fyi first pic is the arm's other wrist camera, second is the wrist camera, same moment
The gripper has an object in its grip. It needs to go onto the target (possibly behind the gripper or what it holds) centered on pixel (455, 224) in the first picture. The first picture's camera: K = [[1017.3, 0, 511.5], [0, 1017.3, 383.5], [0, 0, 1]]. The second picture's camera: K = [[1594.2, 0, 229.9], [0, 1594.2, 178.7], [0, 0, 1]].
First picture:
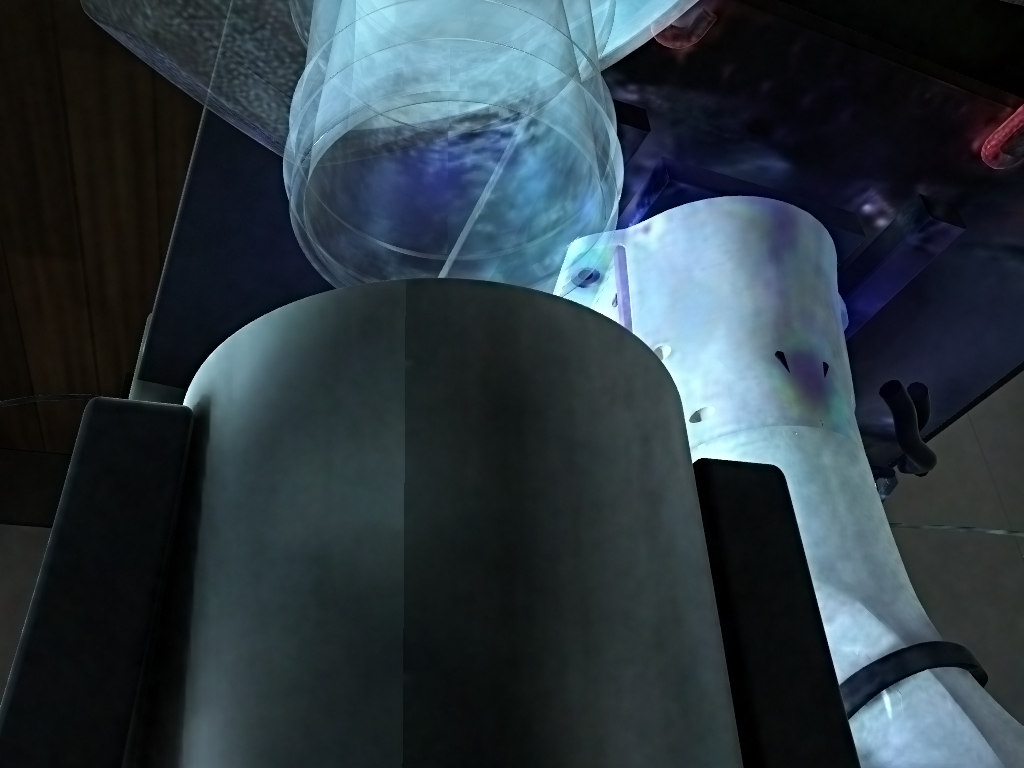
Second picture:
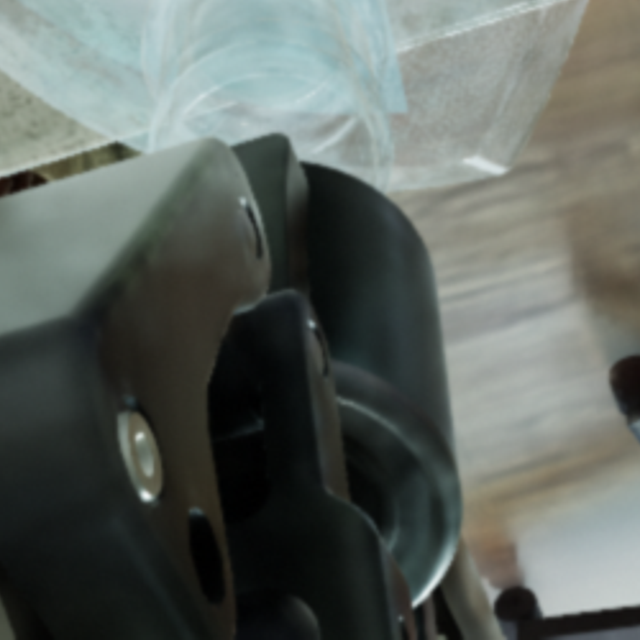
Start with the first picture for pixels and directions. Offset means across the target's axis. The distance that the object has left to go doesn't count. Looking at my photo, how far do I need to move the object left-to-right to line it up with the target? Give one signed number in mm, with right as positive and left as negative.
+1.7 mm

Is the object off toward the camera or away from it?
toward
